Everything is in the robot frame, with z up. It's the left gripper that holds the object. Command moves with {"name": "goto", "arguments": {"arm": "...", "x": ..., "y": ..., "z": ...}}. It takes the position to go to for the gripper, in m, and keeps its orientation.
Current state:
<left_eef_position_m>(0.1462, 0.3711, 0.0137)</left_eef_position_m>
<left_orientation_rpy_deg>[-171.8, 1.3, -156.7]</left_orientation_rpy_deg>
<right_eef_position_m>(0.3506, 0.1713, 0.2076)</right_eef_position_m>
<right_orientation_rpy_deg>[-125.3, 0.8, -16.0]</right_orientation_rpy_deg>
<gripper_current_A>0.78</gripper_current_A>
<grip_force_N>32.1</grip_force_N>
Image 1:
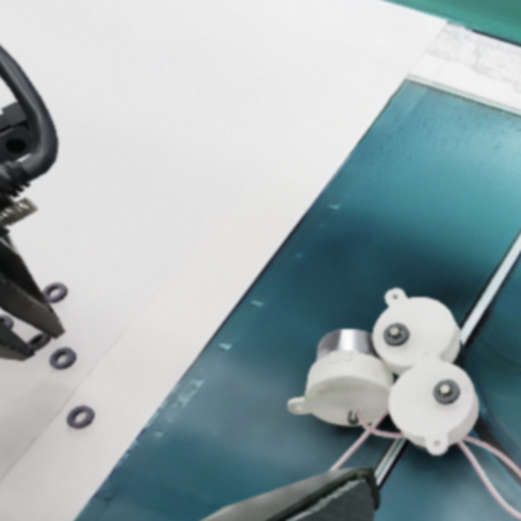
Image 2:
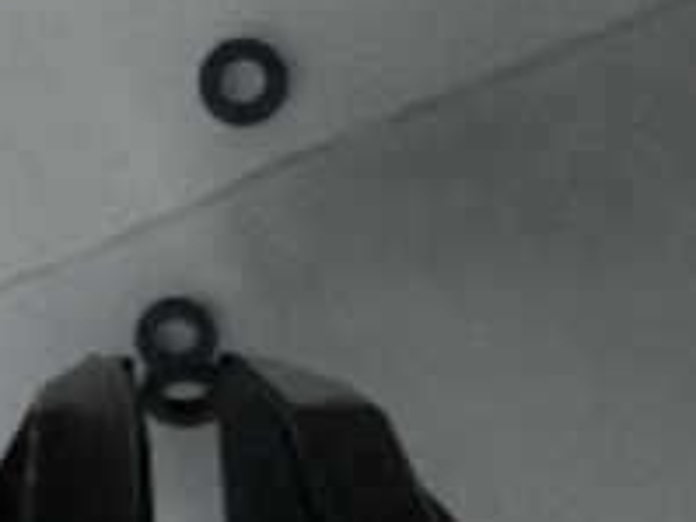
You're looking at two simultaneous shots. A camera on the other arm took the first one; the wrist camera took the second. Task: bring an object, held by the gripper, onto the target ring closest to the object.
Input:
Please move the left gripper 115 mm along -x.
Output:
{"name": "goto", "arguments": {"arm": "left", "x": 0.0312, "y": 0.3711, "z": 0.0137}}
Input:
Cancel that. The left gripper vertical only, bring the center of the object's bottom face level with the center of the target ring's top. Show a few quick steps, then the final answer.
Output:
Now at (0.1462, 0.3711, 0.0137)
Move by (0.0000, 0.0000, -0.0117)
x: 0.1462 + 0.0000 = 0.1462
y: 0.3711 + 0.0000 = 0.3711
z: 0.0137 - 0.0117 = 0.0020
Answer: {"name": "goto", "arguments": {"arm": "left", "x": 0.1462, "y": 0.3711, "z": 0.0020}}
